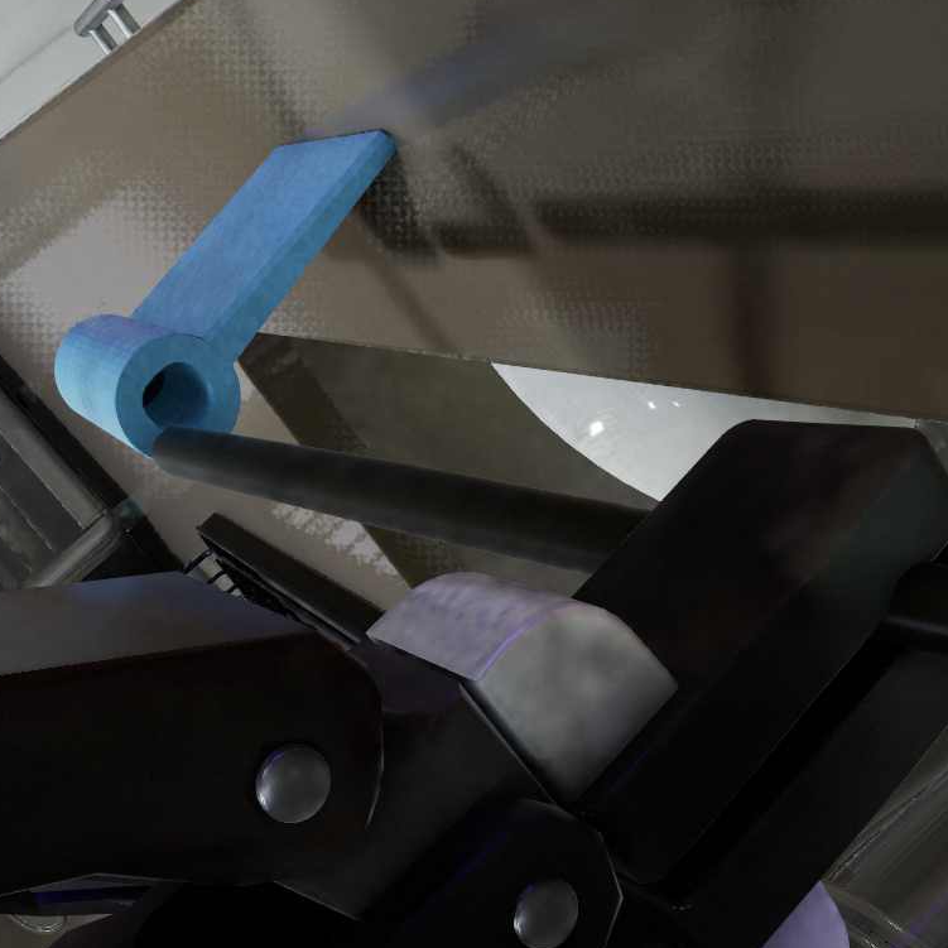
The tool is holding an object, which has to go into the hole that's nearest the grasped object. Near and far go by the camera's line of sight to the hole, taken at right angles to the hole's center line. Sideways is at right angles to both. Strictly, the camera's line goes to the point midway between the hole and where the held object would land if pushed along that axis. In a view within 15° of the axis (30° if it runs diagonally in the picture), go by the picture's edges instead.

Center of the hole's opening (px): (178, 399)
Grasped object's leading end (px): (172, 449)
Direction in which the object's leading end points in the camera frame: [-0.39, -0.09, 0.92]
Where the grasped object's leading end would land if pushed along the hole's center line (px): (160, 442)

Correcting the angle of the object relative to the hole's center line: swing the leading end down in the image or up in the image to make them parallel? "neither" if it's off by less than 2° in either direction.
Up

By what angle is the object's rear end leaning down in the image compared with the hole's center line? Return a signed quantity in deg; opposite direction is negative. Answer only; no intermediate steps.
-6

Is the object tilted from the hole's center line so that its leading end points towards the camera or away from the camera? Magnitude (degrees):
Towards, 2°

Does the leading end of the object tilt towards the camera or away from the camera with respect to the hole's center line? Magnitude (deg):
Towards, 2°
